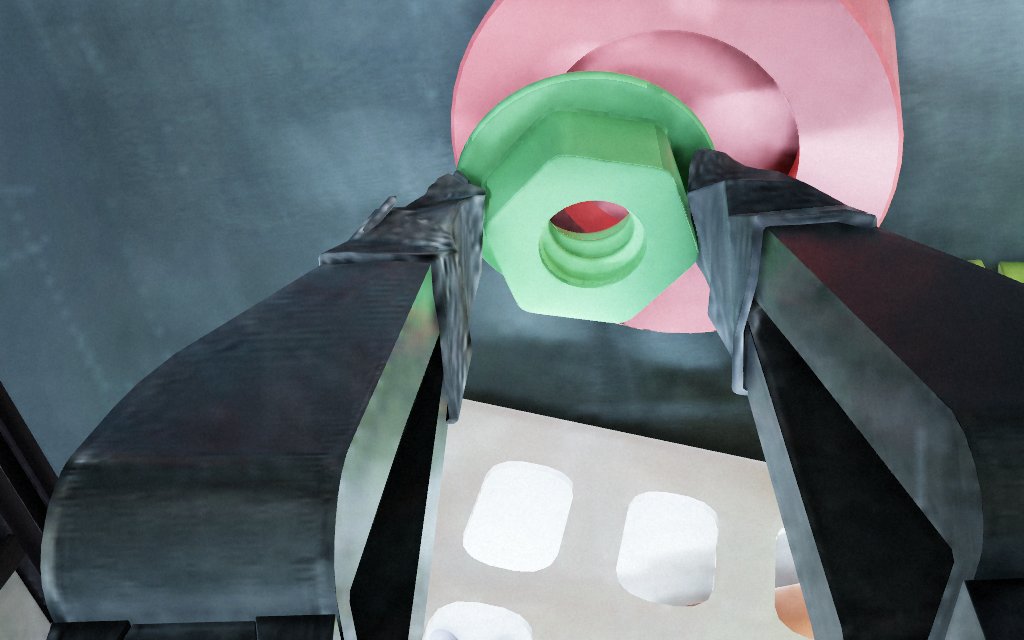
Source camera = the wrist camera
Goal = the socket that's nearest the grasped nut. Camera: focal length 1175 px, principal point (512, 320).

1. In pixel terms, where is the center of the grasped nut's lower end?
(586, 186)
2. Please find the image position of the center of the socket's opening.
(666, 153)
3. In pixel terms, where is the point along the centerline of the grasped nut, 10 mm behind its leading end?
(591, 230)
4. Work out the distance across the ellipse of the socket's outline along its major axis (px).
260 px
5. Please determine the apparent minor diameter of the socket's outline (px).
230 px
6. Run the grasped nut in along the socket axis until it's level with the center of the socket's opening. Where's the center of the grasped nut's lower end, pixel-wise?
(602, 141)
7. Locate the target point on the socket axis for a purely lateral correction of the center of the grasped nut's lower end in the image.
(654, 199)
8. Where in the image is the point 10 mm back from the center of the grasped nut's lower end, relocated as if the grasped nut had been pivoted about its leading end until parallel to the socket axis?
(572, 225)
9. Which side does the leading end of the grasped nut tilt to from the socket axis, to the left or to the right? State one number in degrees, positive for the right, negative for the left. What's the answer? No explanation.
-14
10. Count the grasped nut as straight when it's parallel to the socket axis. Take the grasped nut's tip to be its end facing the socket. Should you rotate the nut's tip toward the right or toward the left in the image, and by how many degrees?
Toward the right, 14°
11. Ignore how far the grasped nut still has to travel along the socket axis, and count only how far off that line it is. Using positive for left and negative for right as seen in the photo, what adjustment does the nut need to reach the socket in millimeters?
-9.0 mm
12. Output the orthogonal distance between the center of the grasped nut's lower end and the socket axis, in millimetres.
9.1 mm
